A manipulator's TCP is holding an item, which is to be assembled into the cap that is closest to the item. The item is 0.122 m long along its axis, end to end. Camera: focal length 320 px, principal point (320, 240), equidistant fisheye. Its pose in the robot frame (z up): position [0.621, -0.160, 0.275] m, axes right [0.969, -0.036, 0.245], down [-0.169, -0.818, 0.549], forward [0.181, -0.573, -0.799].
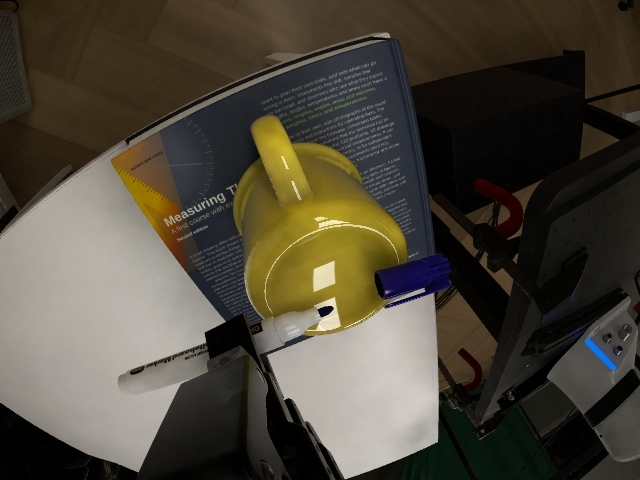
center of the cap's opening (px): (379, 285)
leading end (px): (333, 307)
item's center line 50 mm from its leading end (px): (237, 346)
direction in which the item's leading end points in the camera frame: [0.92, -0.38, 0.10]
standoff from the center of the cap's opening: 25 mm
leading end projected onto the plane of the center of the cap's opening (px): (383, 294)

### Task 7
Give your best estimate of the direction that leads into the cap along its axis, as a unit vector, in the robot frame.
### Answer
[1.00, 0.08, 0.02]

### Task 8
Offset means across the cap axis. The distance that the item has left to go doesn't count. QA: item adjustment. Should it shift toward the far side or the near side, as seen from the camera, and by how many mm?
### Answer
Far side, 4 mm

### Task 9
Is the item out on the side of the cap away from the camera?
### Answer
No

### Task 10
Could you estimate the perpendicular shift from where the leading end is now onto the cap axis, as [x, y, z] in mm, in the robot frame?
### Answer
[0.1, 0.6, -5.9]

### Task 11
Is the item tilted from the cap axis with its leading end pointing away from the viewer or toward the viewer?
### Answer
toward

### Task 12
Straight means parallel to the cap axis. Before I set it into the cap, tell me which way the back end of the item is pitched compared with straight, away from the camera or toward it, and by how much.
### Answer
Away from the camera by 3.0°

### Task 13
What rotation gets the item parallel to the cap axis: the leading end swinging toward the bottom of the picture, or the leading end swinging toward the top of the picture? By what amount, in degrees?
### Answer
down, 9.1 deg

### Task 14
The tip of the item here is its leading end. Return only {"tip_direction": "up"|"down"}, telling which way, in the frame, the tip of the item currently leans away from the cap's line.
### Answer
{"tip_direction": "up"}

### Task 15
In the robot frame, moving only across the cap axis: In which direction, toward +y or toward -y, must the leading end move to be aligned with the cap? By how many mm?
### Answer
+y, 1 mm

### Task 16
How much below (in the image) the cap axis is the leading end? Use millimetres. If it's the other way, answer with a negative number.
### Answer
5

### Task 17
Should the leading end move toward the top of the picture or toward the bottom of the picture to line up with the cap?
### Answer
up

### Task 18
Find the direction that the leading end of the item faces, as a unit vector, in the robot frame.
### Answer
[0.97, 0.23, -0.06]
